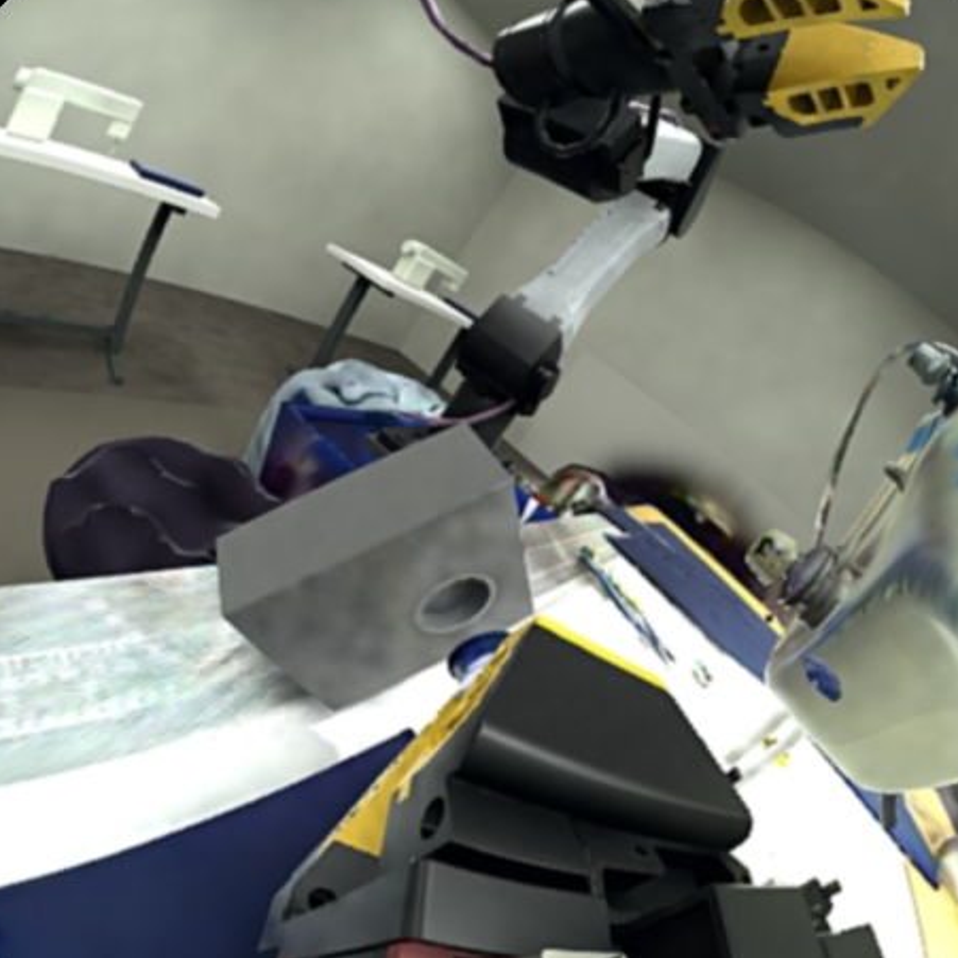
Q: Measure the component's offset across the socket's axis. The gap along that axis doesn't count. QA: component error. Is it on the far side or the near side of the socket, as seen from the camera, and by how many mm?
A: Near side, 6.0 mm
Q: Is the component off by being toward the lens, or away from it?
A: Toward the lens, 6.0 mm.
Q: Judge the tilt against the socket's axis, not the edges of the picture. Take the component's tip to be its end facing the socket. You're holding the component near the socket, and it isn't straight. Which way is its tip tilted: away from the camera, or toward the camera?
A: away
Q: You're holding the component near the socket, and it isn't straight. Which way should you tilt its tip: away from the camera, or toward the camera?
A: toward
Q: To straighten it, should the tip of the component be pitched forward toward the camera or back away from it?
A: The tip should be pitched forward toward the camera.
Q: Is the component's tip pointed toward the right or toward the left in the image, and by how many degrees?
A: Toward the right, 7°
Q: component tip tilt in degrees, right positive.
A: 7
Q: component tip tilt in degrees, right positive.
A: 7
